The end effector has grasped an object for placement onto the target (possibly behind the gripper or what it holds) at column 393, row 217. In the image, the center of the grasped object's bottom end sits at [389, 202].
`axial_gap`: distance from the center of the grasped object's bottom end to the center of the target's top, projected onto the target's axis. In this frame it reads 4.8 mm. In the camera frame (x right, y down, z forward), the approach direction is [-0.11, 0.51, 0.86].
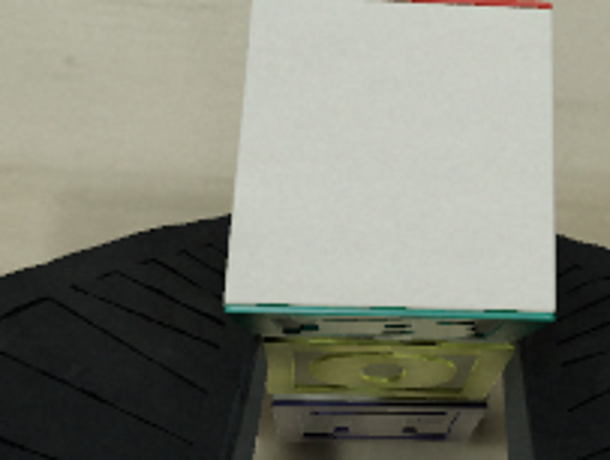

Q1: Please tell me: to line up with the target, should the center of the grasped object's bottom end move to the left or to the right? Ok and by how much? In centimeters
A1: Right, 0.1 cm
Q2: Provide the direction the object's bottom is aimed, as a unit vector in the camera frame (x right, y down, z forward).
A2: [-0.09, 0.36, 0.93]
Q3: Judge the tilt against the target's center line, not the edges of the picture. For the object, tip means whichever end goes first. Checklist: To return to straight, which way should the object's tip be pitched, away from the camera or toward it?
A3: The tip should be pitched 10° toward the camera.
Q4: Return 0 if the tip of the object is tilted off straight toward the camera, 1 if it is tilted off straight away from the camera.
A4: 1
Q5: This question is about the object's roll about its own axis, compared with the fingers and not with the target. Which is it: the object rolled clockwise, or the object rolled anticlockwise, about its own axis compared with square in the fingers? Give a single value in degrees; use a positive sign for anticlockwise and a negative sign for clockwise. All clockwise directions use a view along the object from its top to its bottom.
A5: 1
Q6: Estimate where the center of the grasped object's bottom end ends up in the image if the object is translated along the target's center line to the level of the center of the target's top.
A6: [387, 216]
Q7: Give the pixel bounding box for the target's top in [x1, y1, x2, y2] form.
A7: [255, 94, 517, 351]
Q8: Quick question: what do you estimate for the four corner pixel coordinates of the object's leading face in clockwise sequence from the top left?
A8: [273, 72], [515, 82], [514, 341], [251, 335]
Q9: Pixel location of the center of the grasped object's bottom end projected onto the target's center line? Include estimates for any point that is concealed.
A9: [395, 203]
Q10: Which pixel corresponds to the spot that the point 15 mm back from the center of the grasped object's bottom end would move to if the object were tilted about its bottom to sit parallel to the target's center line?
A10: [397, 154]
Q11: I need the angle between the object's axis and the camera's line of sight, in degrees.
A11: 10°
